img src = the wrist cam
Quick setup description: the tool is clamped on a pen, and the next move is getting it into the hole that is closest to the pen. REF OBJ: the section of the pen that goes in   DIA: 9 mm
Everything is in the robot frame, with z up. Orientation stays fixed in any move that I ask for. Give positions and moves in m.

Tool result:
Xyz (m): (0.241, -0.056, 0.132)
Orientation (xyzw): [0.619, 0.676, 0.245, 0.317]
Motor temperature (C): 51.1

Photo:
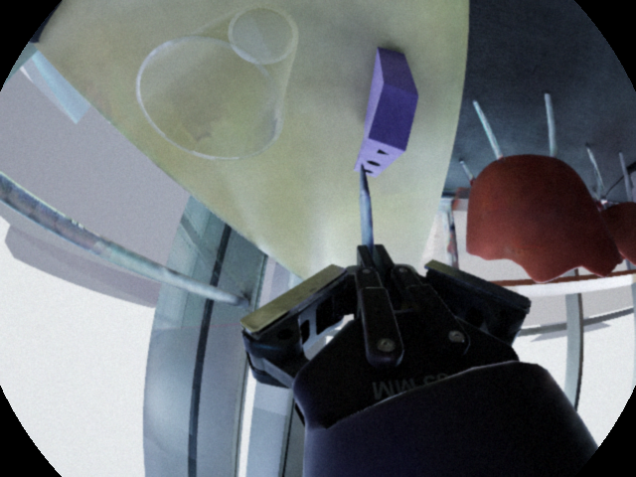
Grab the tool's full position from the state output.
(0.241, -0.056, 0.132)
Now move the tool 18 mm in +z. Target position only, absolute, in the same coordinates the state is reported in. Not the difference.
(0.241, -0.056, 0.150)
